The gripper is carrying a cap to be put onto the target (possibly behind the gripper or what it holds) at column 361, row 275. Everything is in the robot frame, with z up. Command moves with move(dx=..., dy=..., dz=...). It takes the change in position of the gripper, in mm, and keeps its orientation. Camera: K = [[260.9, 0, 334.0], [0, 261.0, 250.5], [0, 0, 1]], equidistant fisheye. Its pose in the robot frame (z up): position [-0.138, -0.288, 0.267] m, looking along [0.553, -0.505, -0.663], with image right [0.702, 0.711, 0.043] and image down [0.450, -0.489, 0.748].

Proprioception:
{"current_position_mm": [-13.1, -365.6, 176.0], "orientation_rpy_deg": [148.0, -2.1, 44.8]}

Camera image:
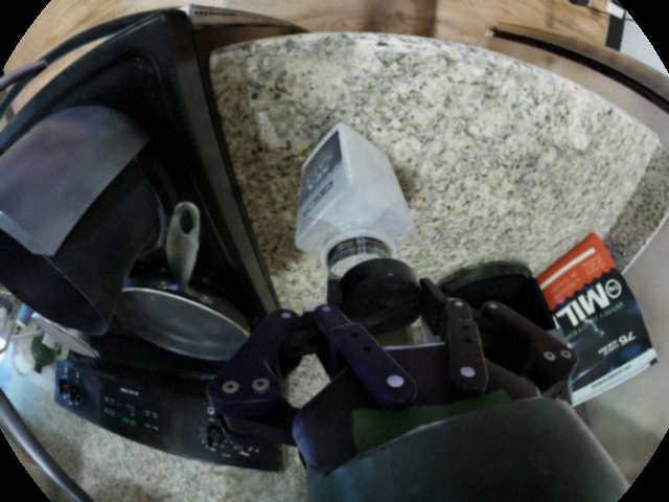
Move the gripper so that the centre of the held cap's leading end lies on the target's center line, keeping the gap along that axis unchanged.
move(dx=-7.1, dy=-7.2, dz=0.0)
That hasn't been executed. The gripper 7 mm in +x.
move(dx=7.0, dy=0.0, dz=0.0)
